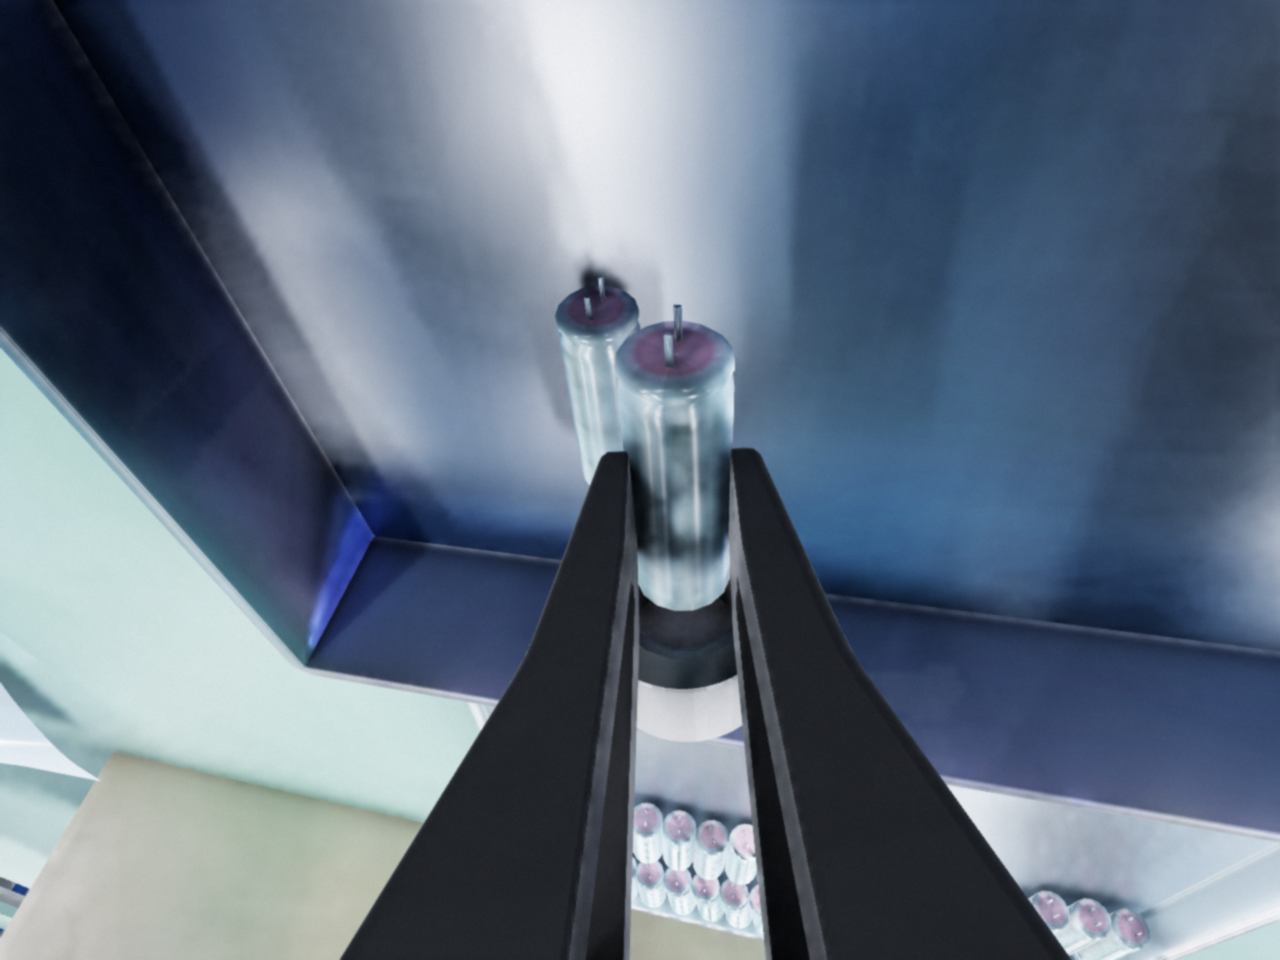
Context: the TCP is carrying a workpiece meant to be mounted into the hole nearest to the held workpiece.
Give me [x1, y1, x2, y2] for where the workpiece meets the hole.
[490, 290, 960, 760]
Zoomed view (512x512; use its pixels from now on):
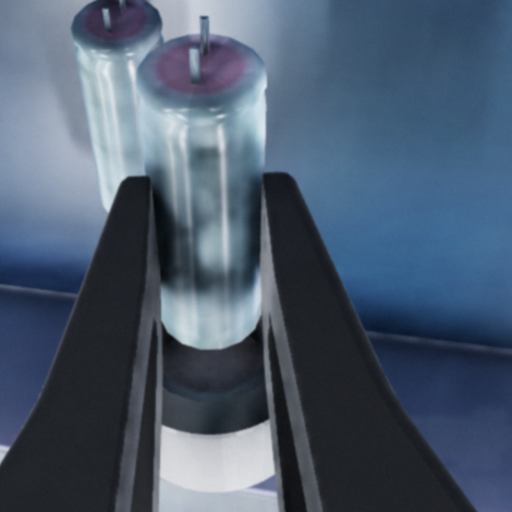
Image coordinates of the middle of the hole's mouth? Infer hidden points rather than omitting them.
(210,336)
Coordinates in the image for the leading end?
(210,312)
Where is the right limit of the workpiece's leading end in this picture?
(261,309)
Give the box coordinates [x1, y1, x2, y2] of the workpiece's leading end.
[160, 274, 260, 353]
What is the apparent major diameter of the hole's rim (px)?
124
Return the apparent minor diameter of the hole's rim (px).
105
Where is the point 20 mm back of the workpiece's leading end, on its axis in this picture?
(206,207)
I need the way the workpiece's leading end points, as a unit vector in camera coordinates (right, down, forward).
[0.06, 0.70, 0.71]
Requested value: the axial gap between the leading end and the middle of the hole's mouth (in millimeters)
2.6
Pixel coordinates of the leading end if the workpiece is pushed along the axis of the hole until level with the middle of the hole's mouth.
(211,322)
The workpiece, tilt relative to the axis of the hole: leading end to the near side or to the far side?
near side
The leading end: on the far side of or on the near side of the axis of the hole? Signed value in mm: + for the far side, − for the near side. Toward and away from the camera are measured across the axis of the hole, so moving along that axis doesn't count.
+2.1
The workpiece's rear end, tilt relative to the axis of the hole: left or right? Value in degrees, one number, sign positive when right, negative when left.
+1
